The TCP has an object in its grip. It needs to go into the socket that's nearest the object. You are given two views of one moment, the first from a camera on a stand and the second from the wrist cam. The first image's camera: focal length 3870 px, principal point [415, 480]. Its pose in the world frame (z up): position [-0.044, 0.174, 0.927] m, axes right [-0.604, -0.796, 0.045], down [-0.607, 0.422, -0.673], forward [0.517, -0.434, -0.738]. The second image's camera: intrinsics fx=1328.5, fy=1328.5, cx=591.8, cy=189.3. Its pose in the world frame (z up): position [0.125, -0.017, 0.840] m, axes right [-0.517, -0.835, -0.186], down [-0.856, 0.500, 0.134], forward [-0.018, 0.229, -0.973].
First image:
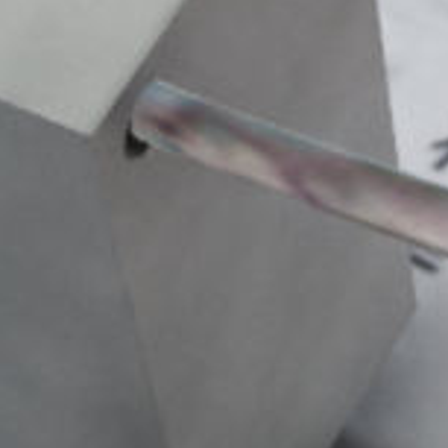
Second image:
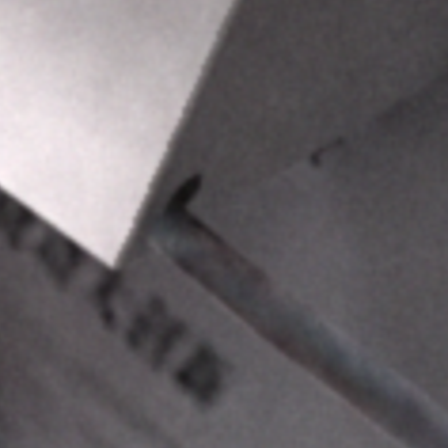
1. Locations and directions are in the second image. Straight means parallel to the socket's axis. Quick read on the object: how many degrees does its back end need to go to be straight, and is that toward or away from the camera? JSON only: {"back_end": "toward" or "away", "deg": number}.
{"back_end": "away", "deg": 2.9}

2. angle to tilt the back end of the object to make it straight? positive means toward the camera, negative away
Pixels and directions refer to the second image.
-2.9°

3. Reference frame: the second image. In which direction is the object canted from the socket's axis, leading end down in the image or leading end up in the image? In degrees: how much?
1.9 degrees up

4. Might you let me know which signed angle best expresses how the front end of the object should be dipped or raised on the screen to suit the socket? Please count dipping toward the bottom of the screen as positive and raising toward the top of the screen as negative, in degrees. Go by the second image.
+1.9°

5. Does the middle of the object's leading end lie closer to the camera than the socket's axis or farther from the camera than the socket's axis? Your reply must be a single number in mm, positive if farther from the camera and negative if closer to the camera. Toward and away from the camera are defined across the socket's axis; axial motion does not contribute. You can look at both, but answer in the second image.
-3

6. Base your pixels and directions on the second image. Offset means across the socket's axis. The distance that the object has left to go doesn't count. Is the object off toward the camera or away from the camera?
toward the camera
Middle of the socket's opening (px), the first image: [143, 126]
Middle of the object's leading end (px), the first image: [146, 109]
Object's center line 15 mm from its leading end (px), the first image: [313, 170]
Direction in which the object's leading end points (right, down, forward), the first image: [-0.87, -0.34, 0.34]
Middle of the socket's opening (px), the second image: [182, 197]
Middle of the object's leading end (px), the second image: [166, 225]
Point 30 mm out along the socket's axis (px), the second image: [427, 374]
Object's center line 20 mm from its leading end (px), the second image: [325, 350]
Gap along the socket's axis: 1 mm
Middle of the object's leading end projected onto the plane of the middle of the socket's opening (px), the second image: [155, 217]
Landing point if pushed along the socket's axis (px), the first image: [131, 103]

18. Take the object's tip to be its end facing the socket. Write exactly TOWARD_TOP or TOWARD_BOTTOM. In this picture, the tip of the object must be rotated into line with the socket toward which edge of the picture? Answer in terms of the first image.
TOWARD_TOP

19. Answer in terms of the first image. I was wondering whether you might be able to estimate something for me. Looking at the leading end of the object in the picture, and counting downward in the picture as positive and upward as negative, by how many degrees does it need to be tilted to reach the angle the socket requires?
-1.9°
